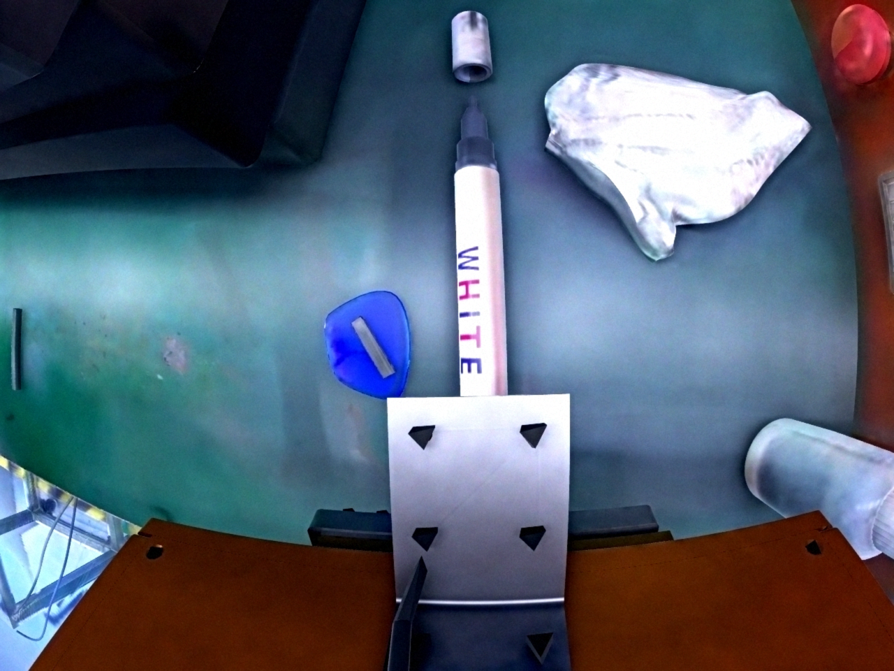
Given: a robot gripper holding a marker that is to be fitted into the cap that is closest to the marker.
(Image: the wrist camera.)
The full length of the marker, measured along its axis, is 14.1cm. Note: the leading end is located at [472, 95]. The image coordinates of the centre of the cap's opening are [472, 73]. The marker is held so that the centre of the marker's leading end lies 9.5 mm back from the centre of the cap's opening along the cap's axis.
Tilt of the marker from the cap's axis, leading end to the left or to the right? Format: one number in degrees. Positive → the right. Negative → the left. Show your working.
Leading end at [472, 95]
50 mm back along its center line: [478, 214]
If it were straight, that would be at [478, 216]
The difference has a component of 0.2 px to the right
At about 2.81 px/mm, that's 0.2 / 2.81 = 0.1 mm
Its back end leans asin(0.1 / 50) = 0° that way
Final answer: 0
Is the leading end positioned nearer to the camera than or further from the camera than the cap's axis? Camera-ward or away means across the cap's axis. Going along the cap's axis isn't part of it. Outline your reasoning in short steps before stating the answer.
Leading end at [472, 95], cap at [472, 73]
Gap along the axis ≈ 9.5 mm
Pushed straight in, it lands at [471, 75]
Its miss has a component of 2.4 px further from the camera
Scale that way ≈ 1.3 px/mm
Offset = 2.4 / 1.3 = 1.8 mm
Final answer: Further
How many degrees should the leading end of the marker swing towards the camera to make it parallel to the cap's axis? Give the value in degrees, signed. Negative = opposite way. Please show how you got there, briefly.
Leading end at [472, 95]
50 mm back along its center line: [478, 214]
If it were straight, that would be at [478, 216]
The difference has a component of 1.7 px nearer to the camera
At about 0.69 px/mm, that's 1.7 / 0.69 = 2.5 mm
Its back end leans asin(2.5 / 50) = 3° that way, so its leading end points further from the camera
Final answer: 3
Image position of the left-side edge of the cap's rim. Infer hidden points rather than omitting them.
[458, 73]
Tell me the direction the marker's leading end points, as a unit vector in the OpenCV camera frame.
[-0.03, -1.00, 0.03]
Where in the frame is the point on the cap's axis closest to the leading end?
[473, 93]
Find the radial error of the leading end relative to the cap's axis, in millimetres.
2.0 mm
